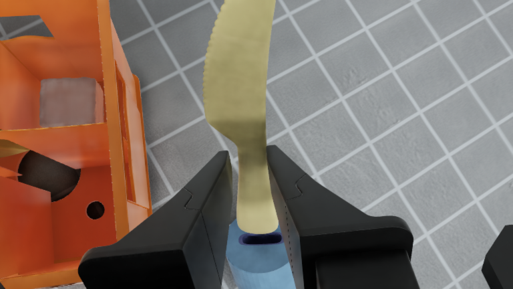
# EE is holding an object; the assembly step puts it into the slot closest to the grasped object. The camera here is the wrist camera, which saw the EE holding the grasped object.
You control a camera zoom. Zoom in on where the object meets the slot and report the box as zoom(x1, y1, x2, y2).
zoom(160, 90, 350, 280)
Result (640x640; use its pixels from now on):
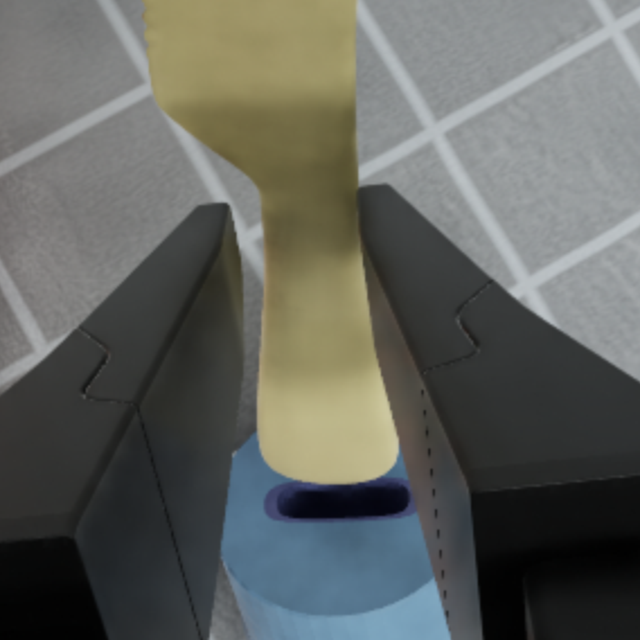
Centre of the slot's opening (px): [342, 499]
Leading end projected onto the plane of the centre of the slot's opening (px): [344, 522]
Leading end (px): [332, 475]
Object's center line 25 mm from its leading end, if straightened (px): [308, 383]

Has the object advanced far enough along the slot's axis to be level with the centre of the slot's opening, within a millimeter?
No

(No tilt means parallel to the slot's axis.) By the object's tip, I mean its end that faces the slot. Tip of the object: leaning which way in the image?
Left

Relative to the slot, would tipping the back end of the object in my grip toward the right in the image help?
No
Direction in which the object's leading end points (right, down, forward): [0.04, 0.53, 0.85]

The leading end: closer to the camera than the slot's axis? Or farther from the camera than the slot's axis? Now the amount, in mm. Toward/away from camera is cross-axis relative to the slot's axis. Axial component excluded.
5 mm closer

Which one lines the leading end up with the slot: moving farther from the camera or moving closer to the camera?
Farther

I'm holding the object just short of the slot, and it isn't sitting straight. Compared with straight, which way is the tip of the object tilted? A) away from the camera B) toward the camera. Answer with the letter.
A
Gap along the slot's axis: 14 mm
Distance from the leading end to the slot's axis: 5 mm
